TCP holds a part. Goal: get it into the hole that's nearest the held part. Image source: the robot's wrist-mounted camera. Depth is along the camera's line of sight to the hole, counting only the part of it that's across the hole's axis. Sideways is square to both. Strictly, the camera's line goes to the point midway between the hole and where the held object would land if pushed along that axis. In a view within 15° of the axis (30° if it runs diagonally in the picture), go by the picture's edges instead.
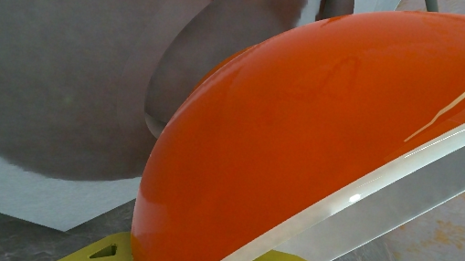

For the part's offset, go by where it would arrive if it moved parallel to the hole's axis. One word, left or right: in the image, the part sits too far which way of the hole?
left
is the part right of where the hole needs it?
no
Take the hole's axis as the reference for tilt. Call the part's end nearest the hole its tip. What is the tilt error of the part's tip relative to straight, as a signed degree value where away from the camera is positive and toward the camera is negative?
+6°
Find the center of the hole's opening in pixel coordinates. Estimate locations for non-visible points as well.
(249, 82)
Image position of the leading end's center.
(243, 106)
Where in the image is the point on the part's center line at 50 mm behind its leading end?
(324, 223)
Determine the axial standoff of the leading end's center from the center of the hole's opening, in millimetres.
8.1 mm
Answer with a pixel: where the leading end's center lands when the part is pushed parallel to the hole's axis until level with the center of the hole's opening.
(233, 90)
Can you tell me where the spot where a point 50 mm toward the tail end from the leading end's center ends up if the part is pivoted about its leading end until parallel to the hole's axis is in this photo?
(322, 227)
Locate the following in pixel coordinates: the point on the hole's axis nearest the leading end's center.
(259, 97)
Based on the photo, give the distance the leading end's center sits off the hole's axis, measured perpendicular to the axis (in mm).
6.7 mm
